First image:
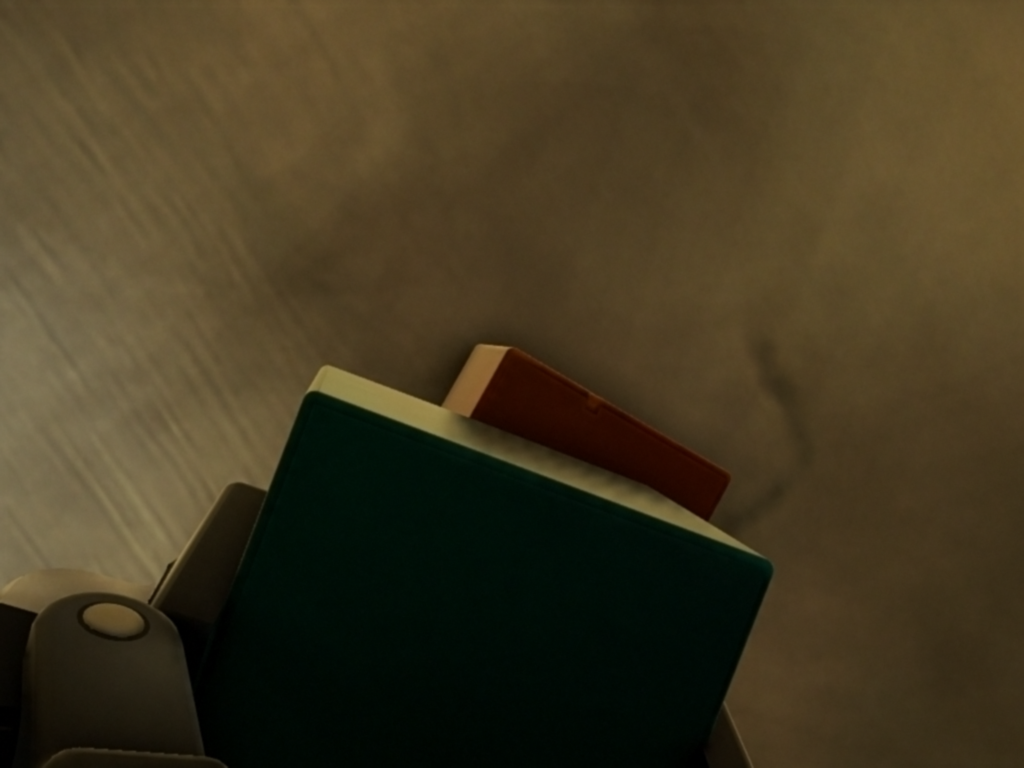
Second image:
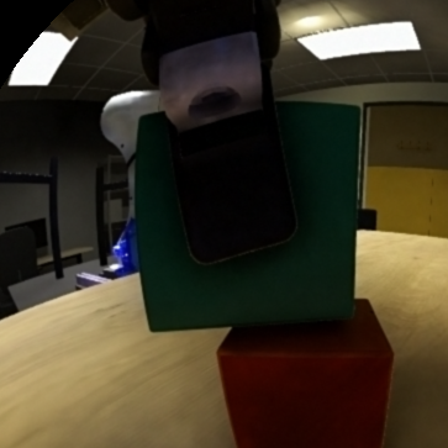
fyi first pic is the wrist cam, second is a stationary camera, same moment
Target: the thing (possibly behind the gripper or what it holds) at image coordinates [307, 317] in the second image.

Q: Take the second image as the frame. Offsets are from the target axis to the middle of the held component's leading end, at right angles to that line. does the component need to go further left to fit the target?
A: no
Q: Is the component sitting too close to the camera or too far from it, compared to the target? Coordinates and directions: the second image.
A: Too far
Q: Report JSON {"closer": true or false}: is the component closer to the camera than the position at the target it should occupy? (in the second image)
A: {"closer": false}
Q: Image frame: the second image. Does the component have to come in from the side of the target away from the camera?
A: Yes
